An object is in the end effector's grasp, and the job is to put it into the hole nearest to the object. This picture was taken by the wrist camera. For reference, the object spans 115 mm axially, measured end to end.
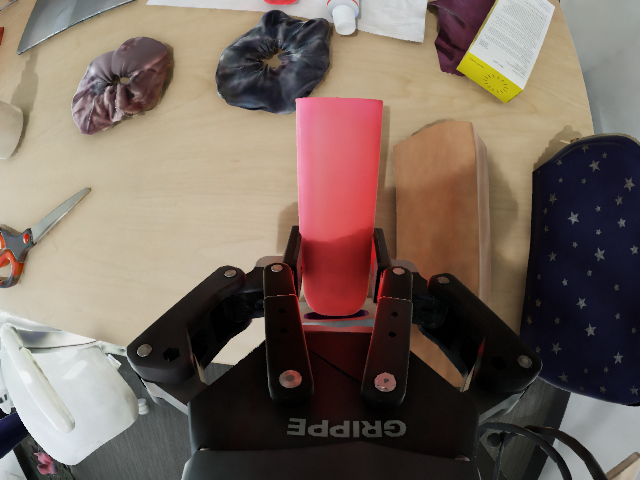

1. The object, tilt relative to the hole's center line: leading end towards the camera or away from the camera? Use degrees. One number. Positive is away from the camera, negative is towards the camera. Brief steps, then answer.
If it were straight, the object would be seen about 76° from end-on
It's seen about 57° from end-on
Its tail end leans 76 - 57 = 19° towards the camera, so its leading end points away from the camera
Answer: 19
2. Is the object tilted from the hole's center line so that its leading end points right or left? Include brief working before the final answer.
Leading end at x=335, y=311
50 mm back along its center line: x=338, y=229
If it were straight, that would be at x=331, y=225
The difference has a component of 6.6 px right
At about 1.85 px/mm, that's 6.6 / 1.85 = 3.6 mm
Its tail end leans asin(3.6 / 50) = 4° that way, so its leading end points left
Answer: Left
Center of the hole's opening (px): x=336, y=314
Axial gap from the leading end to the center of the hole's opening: 3.6 mm
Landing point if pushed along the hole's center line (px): x=336, y=317
